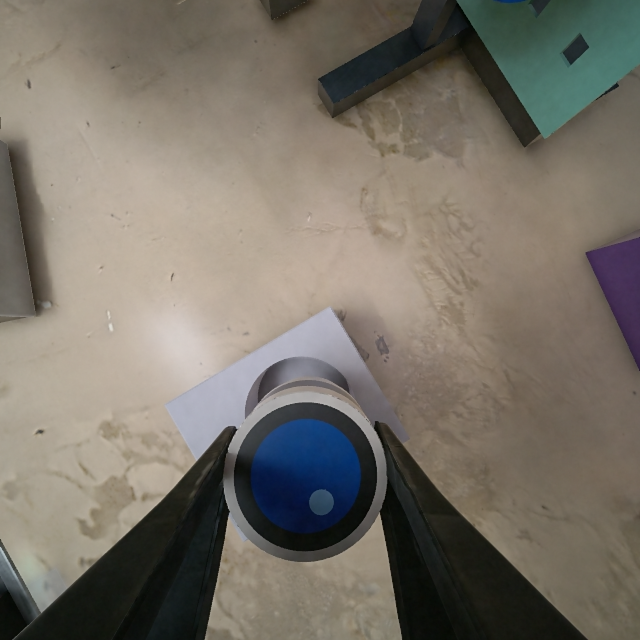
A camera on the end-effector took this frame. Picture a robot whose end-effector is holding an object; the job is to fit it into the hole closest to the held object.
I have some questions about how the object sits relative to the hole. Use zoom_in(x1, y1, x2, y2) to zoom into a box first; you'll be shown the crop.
zoom_in(190, 320, 420, 550)
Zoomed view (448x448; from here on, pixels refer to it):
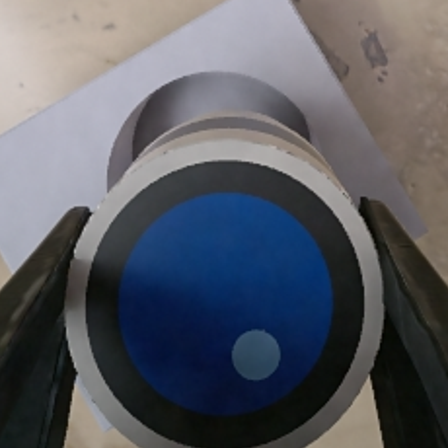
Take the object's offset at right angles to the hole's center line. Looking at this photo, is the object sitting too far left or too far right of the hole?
It's sitting too far right.
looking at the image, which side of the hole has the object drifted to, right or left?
right
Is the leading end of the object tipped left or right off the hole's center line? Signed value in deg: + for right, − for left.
-0.2
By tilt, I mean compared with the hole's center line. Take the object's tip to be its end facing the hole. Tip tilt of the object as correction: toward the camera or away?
As correction, the tip should be tilted 2.0° toward the camera.
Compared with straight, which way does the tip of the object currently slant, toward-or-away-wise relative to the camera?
Away from the camera
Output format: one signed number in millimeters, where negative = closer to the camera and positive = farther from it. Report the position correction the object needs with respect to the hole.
-4.1
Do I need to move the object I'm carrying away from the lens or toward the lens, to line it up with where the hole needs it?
I need to move it toward the lens.
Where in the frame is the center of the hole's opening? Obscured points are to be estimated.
(216, 181)
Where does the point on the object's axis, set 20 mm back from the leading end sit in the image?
(230, 234)
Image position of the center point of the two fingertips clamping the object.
(229, 229)
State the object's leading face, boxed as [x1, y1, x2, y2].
[140, 109, 322, 296]
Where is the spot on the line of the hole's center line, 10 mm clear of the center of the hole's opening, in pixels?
(213, 195)
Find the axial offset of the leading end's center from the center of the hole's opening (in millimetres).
2.5
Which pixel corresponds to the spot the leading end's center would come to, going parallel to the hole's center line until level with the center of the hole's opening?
(232, 198)
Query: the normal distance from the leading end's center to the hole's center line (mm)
6.4
